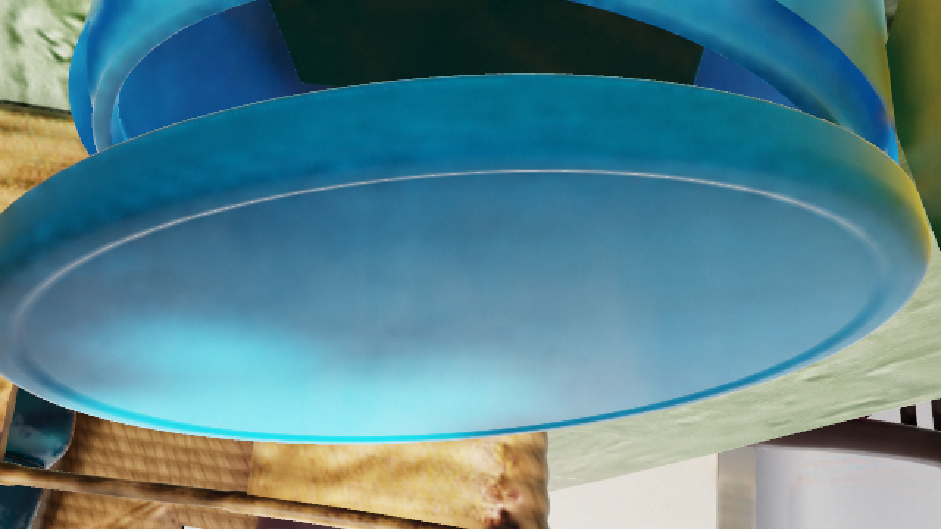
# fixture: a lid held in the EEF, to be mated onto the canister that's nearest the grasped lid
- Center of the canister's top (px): (471, 229)
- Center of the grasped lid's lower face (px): (455, 314)
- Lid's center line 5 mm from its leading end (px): (458, 355)
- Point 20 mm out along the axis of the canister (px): (450, 385)
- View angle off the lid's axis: 71.5 degrees
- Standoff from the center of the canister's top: 11.6 mm
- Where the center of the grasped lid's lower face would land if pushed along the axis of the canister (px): (466, 227)

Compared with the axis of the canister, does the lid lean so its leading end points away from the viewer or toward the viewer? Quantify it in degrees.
2.6 degrees toward

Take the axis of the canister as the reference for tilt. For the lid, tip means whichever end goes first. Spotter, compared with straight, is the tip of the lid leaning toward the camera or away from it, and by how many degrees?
Toward the camera, 2.6°

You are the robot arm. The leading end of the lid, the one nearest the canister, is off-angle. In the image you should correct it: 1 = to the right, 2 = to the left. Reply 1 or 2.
1

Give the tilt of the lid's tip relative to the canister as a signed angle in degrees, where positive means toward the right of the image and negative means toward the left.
-11.1°
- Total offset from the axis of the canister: 0.8 mm
